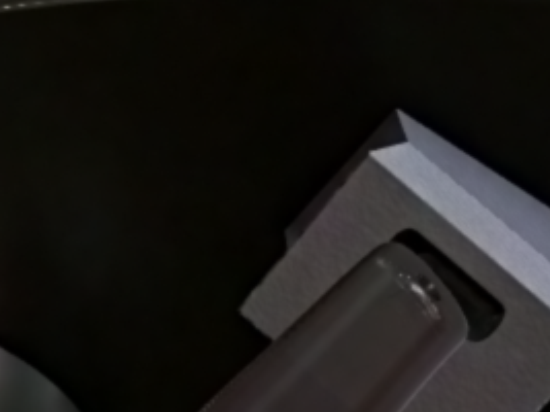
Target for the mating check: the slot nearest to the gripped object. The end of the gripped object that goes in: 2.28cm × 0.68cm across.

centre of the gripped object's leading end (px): [427, 287]
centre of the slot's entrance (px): [442, 285]
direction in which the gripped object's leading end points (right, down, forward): [0.38, -0.28, 0.88]

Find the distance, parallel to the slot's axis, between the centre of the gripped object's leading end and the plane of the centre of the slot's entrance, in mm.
Hard to tell when looking along the axis: probably 0 to 18 mm. A side view would help.
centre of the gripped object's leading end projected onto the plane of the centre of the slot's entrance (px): [429, 285]
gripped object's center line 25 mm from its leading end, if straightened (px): [407, 306]
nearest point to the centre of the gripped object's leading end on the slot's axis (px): [439, 287]

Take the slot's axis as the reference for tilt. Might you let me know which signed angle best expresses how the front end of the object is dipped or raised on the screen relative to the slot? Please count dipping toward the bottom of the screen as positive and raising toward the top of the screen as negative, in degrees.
-5°

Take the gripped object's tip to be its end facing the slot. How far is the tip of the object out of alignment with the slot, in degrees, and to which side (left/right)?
4 degrees, right

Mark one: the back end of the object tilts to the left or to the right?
left

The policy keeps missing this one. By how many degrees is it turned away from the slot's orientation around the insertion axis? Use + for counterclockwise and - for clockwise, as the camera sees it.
-9°

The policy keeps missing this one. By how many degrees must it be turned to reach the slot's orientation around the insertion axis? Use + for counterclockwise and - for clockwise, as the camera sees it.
9°
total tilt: 6°
